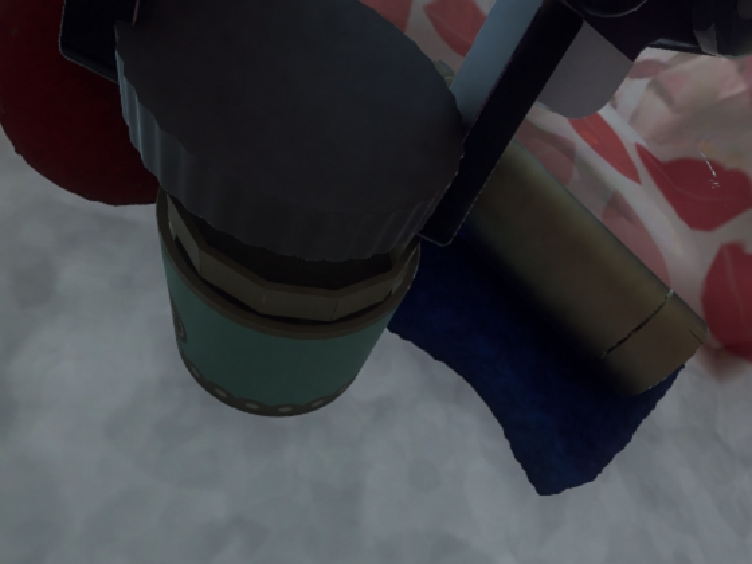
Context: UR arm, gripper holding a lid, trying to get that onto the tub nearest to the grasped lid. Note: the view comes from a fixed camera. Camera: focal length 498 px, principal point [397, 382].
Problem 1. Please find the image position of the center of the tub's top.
[305, 189]
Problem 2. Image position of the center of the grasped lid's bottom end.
[298, 133]
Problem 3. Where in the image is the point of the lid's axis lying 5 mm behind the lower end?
[305, 106]
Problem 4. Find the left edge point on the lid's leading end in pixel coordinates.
[128, 73]
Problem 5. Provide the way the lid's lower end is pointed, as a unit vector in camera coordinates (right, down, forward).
[-0.36, 0.40, 0.84]
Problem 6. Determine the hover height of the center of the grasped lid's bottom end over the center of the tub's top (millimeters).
6.8
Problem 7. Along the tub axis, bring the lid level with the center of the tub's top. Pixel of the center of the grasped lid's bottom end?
[293, 166]
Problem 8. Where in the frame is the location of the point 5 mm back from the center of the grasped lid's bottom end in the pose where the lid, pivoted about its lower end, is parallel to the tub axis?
[303, 106]
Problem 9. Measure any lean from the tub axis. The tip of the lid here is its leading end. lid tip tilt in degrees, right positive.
-3
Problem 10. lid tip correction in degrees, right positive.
3
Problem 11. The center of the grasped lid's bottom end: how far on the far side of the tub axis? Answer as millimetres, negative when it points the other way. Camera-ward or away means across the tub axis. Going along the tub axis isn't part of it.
4.2
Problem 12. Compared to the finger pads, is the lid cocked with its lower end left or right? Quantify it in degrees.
9° right
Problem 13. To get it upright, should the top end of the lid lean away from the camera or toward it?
toward
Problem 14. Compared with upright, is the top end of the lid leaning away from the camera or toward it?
away
